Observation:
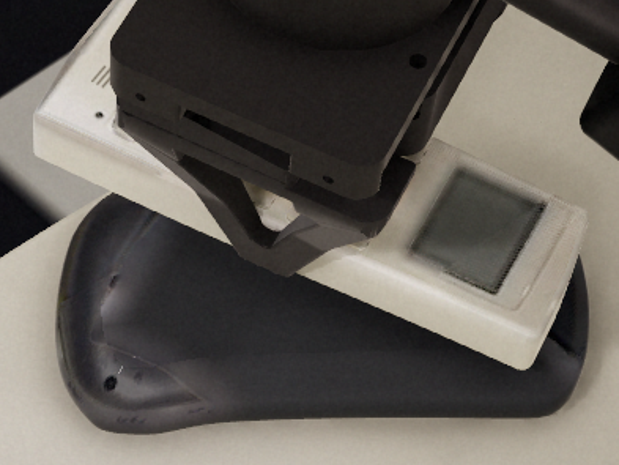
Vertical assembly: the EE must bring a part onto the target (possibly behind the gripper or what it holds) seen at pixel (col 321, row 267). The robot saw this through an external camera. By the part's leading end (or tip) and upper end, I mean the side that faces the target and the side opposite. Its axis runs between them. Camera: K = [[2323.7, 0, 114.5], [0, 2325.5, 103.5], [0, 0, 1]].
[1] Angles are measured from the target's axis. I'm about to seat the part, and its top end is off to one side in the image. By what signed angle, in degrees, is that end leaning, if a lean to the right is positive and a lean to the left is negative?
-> 4°

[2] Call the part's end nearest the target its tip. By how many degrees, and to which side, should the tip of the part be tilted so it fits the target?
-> 4° to the right

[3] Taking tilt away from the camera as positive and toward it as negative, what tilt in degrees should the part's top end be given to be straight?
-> +9°

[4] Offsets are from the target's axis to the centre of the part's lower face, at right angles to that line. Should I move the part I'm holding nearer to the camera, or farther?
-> I should move it nearer.

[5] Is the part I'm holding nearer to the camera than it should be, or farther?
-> It's farther than it should be.

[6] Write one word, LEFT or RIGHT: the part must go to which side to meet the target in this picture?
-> RIGHT
